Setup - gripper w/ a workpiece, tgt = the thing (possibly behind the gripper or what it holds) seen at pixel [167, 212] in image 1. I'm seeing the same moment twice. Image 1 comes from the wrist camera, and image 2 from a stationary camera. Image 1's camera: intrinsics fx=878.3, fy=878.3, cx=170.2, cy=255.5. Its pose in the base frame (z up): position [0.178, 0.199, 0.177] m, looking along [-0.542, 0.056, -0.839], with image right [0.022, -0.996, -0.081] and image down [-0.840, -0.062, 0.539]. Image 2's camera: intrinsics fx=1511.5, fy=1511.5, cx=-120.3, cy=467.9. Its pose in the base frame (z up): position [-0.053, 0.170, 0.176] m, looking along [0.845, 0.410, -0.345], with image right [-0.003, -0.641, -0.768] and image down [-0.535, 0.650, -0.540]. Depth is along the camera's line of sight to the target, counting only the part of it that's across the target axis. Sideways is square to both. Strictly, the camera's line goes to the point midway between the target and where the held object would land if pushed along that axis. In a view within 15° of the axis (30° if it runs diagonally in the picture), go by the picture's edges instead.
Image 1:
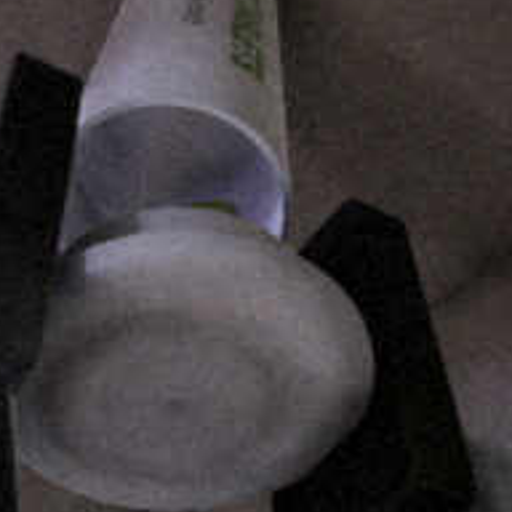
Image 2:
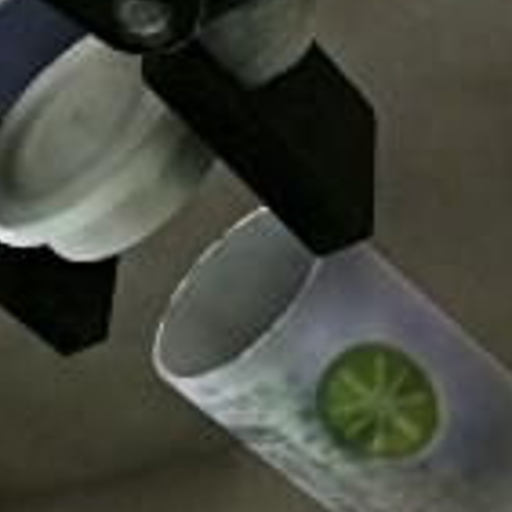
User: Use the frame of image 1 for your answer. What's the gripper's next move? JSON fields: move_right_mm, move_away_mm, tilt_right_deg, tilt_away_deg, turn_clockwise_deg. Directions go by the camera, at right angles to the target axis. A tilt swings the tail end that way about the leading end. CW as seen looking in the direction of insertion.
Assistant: {"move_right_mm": -2.7, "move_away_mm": 0.7, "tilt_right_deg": -7, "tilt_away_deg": -7, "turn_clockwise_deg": 0}
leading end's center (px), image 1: [176, 317]
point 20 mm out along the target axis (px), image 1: [150, 311]
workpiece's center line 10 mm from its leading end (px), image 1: [179, 394]
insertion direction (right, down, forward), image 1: [0.08, -0.54, 0.84]
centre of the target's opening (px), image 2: [237, 289]
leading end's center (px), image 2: [135, 172]
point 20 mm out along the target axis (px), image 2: [127, 196]
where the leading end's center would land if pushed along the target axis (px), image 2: [252, 272]
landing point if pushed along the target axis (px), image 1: [190, 210]

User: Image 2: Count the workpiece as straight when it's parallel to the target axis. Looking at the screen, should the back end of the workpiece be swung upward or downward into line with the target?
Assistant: downward

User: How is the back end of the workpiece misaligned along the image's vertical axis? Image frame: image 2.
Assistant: Tilted up
